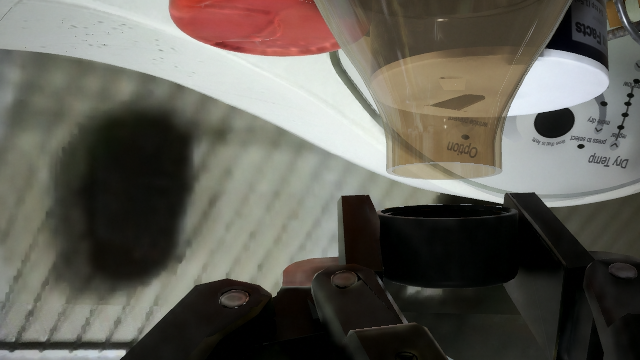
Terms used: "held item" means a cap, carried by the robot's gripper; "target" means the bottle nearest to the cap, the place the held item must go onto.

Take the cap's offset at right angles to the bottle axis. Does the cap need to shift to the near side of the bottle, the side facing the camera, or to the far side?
far
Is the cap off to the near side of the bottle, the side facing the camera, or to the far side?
near
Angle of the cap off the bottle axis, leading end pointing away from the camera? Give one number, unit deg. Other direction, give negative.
-12
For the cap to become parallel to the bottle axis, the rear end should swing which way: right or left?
Left
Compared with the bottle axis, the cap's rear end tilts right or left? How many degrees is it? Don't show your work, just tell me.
2° right
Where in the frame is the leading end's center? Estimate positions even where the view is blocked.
(445, 210)
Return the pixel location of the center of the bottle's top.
(443, 172)
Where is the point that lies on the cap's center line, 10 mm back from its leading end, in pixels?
(446, 257)
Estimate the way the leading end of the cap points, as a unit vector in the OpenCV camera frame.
[-0.03, -1.00, -0.06]
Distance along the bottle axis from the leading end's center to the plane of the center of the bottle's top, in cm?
1.00 cm
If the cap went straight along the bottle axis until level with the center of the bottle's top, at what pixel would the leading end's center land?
(445, 164)
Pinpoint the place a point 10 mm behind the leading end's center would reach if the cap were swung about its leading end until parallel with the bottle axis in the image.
(444, 258)
